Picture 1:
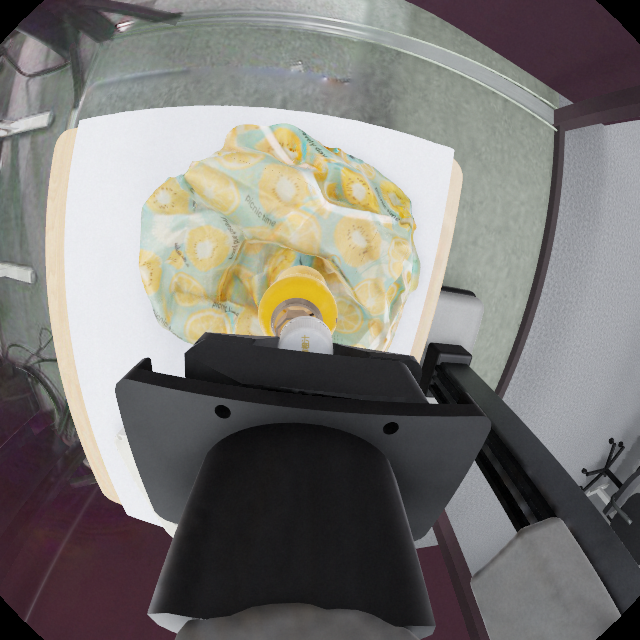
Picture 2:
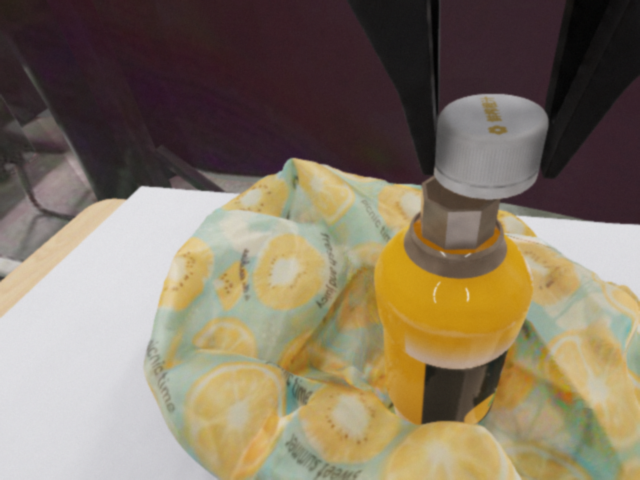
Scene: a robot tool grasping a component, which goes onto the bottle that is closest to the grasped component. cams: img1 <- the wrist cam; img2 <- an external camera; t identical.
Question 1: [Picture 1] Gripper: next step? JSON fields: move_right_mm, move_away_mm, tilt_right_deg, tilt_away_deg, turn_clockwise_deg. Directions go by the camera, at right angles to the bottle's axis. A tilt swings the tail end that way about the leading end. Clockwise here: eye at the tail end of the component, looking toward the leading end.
{"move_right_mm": -6.6, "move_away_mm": 0.7, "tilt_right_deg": 0, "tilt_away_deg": -1, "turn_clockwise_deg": 0}
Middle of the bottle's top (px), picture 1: (295, 336)
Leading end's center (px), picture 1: (305, 340)
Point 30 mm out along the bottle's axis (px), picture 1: (292, 357)
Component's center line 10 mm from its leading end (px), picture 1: (305, 347)
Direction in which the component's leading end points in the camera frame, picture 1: [-0.03, -0.34, 0.94]
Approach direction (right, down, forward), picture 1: [-0.03, -0.32, 0.95]
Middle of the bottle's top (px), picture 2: (459, 189)
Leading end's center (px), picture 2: (483, 170)
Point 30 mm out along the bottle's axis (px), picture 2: (469, 103)
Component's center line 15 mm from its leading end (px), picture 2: (490, 127)
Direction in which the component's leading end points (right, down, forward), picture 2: [0.13, 0.74, 0.66]
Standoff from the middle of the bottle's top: 7.3 mm
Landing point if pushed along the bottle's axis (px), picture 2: (480, 189)
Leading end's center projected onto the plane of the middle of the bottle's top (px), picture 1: (305, 336)
